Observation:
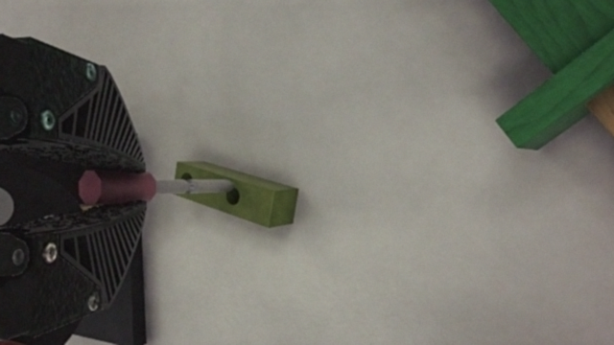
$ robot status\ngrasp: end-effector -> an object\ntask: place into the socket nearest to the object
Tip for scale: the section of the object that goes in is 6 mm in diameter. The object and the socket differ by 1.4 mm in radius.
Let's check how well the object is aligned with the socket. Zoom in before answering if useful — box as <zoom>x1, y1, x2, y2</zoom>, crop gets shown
<zoom>160, 130, 260, 230</zoom>
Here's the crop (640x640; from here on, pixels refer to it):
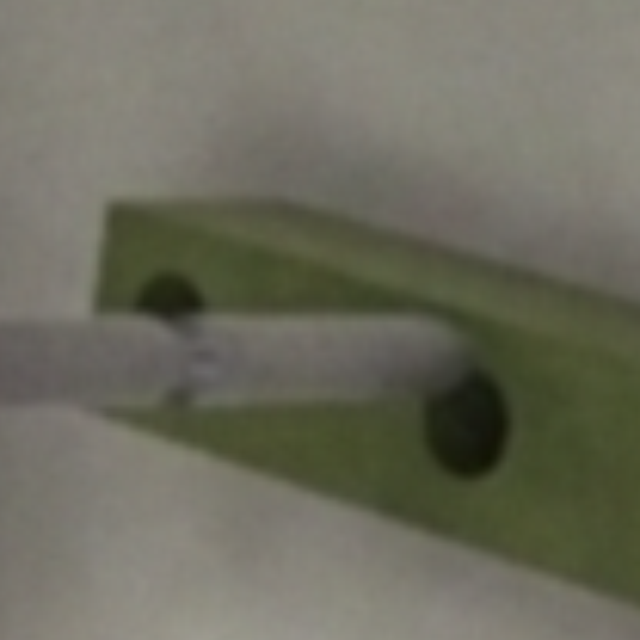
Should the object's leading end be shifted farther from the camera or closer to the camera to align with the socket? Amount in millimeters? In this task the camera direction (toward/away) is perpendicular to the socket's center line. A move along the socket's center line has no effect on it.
Farther, 0.4 mm
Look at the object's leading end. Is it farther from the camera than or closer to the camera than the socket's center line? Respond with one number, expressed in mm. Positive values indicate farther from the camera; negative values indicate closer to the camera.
-0.4
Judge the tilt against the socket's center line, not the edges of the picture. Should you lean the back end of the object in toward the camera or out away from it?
away
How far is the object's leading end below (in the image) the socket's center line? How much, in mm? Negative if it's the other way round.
-5.0
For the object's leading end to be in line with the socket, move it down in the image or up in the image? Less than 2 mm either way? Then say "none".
Down
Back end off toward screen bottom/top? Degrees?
Toward screen top, 2°
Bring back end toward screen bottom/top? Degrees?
Toward screen bottom, 2°
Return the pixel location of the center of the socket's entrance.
[466, 422]
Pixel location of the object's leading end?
[461, 357]
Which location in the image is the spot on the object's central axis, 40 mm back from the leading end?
[83, 362]
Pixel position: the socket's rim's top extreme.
[461, 364]
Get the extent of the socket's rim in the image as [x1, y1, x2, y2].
[423, 365, 510, 480]
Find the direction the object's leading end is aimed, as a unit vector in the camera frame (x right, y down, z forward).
[0.49, 0.01, 0.87]
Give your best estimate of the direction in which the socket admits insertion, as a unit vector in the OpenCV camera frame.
[0.55, -0.02, 0.83]
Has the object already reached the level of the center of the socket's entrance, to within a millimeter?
Yes
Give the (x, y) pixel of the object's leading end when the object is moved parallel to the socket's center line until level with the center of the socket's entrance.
[465, 356]
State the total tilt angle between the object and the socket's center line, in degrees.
4 deg
